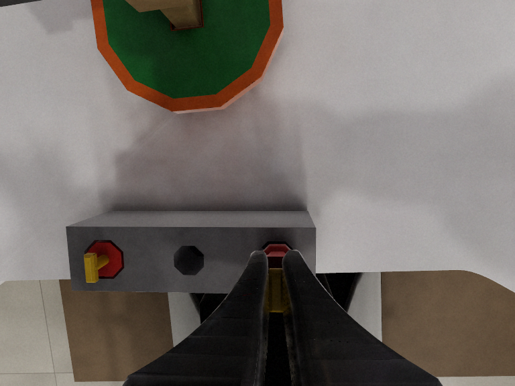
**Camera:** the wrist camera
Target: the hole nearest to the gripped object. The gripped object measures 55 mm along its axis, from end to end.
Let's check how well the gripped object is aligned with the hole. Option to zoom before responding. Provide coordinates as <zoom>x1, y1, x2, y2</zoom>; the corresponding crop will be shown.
<zoom>210, 200, 370, 360</zoom>
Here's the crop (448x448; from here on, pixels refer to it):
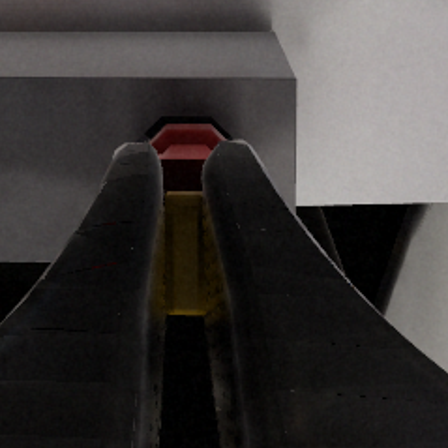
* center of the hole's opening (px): x=186, y=173
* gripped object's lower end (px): x=189, y=176
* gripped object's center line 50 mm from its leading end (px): x=186, y=248
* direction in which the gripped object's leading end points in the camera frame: [0.07, 0.04, 1.00]
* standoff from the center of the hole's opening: 3.1 mm
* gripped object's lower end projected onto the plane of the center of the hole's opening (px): x=189, y=170
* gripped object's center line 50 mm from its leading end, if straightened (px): x=187, y=314
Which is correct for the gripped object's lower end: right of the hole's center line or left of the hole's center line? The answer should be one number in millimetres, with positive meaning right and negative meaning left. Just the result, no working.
+0.5
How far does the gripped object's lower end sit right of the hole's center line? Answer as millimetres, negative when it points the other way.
+0.5
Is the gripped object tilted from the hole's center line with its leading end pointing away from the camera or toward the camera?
away
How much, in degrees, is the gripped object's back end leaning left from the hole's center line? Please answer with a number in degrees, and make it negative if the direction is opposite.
0
